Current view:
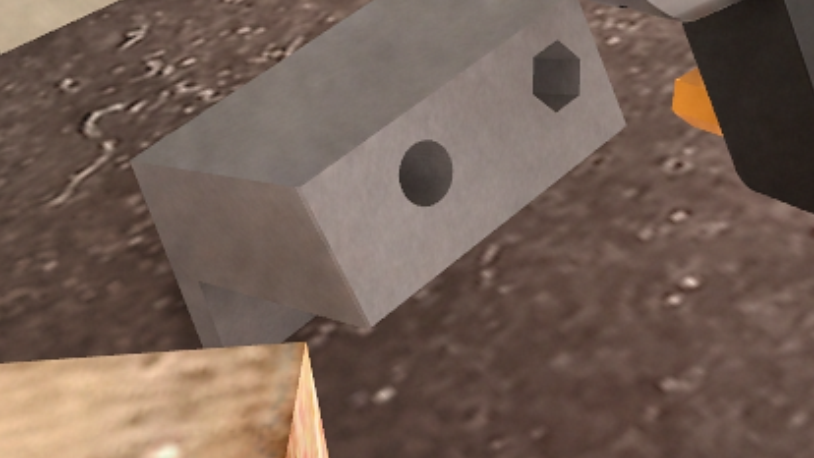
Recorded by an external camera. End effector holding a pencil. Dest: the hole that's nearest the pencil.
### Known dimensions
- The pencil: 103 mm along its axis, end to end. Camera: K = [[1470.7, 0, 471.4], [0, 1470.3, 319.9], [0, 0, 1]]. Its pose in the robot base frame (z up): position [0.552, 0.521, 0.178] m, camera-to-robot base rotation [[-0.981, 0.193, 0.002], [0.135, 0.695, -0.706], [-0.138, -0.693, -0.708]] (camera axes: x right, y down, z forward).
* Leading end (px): (696, 95)
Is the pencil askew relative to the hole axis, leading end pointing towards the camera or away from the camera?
Away
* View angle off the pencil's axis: 33 deg
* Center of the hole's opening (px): (556, 76)
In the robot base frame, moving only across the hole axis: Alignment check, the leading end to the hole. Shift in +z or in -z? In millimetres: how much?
+z, 2.1 mm
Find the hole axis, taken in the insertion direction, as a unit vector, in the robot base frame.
[0.57, -0.74, -0.36]
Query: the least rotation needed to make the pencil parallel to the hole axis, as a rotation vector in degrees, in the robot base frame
[3, -5, 14]
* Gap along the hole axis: 25.9 mm
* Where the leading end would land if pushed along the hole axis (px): (563, 89)
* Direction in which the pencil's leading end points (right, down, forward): [-0.40, -0.30, 0.87]
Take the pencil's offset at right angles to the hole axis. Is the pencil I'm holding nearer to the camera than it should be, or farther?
It's farther than it should be.
